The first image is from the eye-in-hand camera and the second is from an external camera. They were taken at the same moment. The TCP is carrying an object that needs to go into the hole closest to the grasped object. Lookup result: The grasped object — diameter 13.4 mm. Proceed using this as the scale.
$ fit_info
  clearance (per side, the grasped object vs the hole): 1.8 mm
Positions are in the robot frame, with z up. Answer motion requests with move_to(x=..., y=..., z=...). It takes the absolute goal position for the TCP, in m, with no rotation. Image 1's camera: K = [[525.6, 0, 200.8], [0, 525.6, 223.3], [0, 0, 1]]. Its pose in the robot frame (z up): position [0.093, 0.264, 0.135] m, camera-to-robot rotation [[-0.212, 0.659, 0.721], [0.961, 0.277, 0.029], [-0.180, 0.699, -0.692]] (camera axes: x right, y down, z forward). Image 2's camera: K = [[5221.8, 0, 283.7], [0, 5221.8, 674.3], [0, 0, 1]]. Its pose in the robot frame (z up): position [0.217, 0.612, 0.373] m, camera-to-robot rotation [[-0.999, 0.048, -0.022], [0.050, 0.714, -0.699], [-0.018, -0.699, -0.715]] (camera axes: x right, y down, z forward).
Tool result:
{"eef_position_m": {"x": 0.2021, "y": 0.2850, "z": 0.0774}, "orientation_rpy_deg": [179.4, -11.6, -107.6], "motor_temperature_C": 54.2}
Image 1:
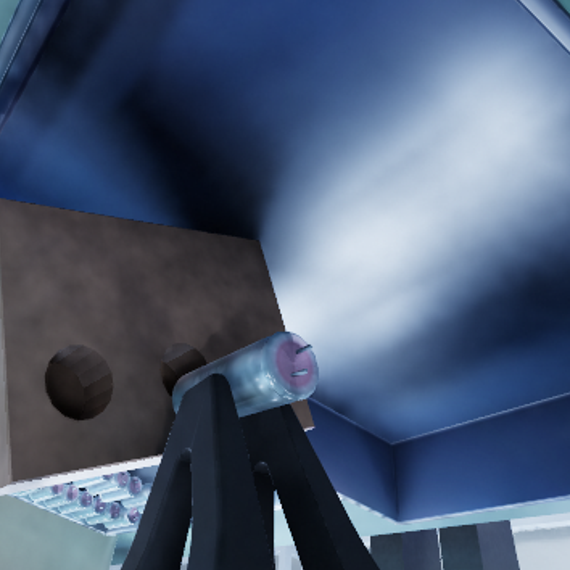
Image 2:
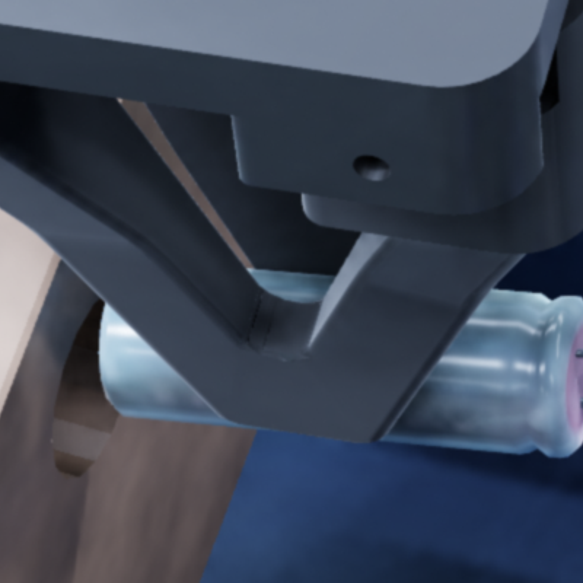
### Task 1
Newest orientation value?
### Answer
[179.4, -11.6, -107.6]
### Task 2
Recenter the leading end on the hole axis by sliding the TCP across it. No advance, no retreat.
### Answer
move_to(x=0.2015, y=0.2837, z=0.0694)
